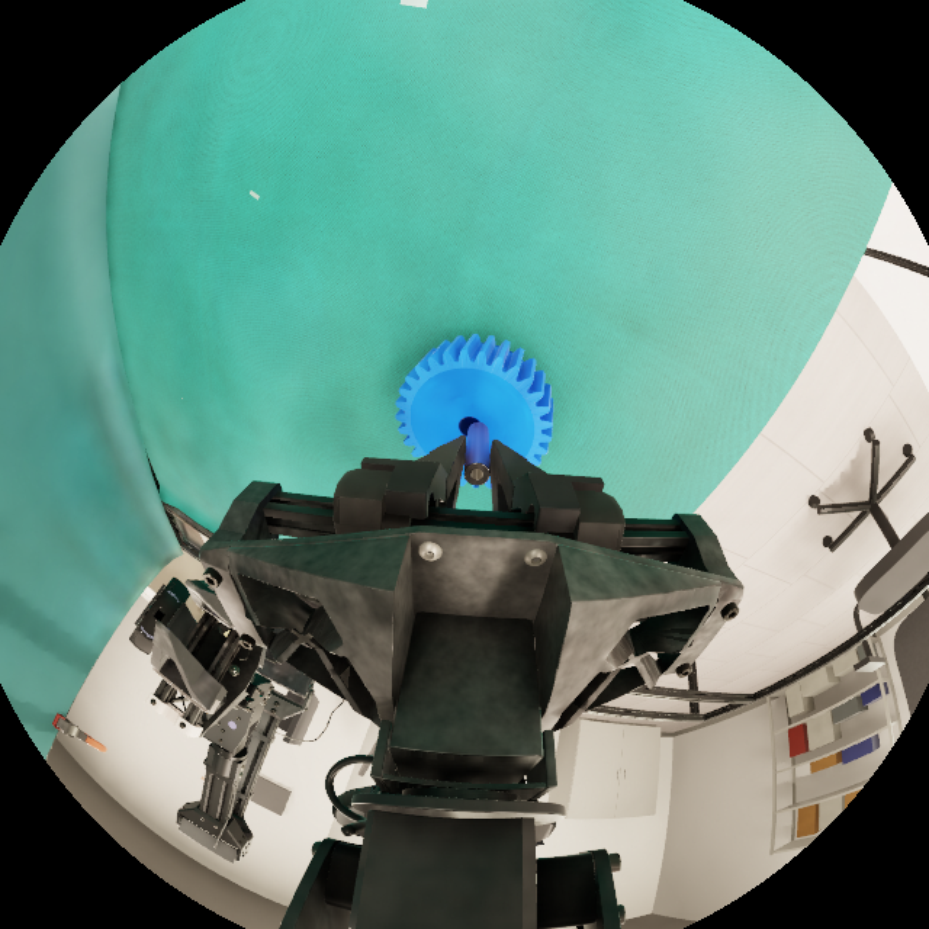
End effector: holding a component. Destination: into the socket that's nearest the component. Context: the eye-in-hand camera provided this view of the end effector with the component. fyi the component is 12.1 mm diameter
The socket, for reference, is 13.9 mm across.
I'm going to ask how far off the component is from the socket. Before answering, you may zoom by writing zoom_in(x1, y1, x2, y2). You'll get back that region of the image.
zoom_in(400, 380, 550, 530)
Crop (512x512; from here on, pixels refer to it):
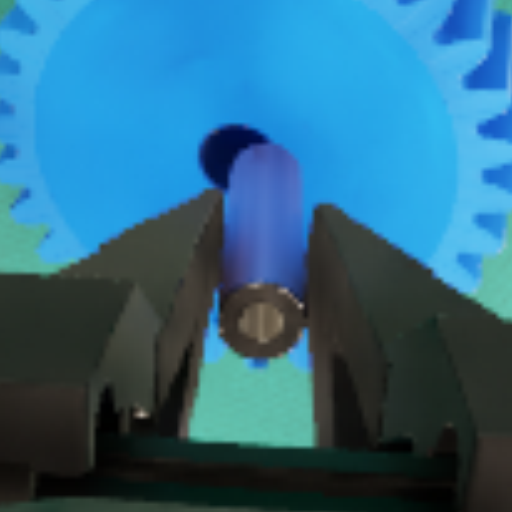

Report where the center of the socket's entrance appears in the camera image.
(239, 161)

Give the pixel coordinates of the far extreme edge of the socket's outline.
(227, 191)

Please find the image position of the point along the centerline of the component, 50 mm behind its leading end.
(261, 311)

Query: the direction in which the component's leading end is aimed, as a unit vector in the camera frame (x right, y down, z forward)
[0.05, -0.45, 0.89]

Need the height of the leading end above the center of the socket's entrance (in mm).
3.0 mm

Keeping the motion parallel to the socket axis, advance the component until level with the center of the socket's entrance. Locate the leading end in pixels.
(269, 166)

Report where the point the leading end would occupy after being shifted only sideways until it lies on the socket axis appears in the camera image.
(235, 170)

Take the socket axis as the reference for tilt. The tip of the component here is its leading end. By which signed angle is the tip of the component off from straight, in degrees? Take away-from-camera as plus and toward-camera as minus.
+14°

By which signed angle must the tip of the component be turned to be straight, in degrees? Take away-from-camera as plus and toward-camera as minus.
-14°

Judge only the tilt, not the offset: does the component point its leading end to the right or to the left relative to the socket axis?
Left

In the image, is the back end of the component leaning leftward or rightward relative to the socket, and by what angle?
Rightward, 7°

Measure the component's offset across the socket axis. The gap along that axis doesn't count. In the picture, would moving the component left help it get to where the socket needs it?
Yes

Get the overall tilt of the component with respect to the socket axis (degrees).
15°

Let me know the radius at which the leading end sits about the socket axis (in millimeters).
5.4 mm
